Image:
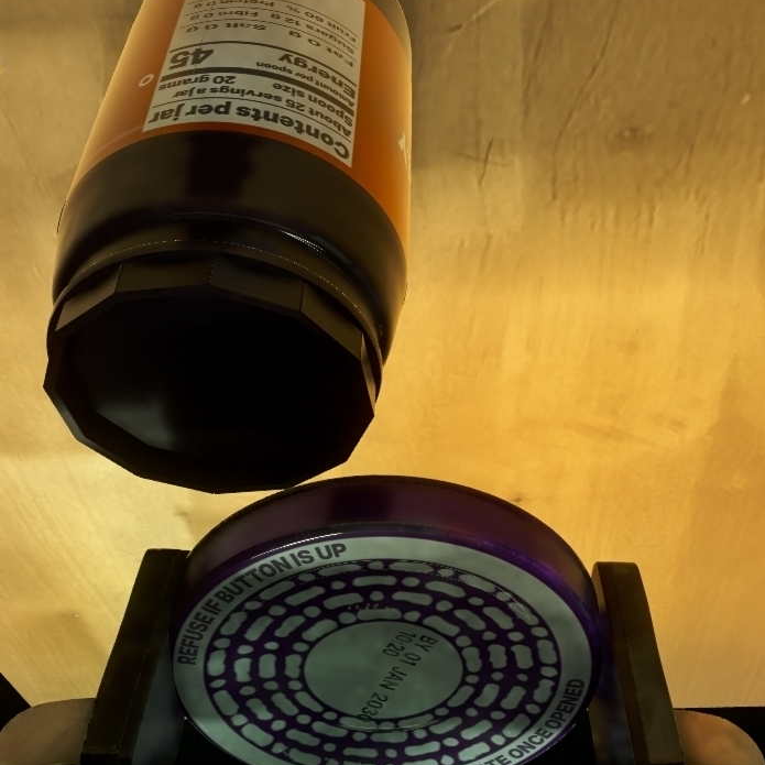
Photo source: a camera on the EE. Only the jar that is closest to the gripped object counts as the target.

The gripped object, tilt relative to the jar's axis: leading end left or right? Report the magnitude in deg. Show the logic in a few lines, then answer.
Leading end at [384, 628]
10 mm back along its center line: [383, 682]
If it were straight, that would be at [383, 689]
The difference has a component of 1.5 px left
At about 6.62 px/mm, that's 1.5 / 6.62 = 0.2 mm
Its rear end leans asin(0.2 / 10) = 1° that way, so its leading end points right
Answer: 1° right
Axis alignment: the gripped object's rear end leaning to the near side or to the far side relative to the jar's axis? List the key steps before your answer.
If it were straight, the gripped object would be seen about 63° from end-on
It's seen about 52° from end-on
Its rear end leans 63 - 52 = 11° to the near side, so its leading end points to the far side
Answer: near side
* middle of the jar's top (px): [211, 402]
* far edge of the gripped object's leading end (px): [359, 747]
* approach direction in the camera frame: [0.00, -0.74, 0.67]
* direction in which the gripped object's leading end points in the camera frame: [-0.01, -0.59, 0.81]
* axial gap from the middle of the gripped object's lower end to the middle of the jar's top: 42.1 mm
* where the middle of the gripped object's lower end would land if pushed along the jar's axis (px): [390, 419]
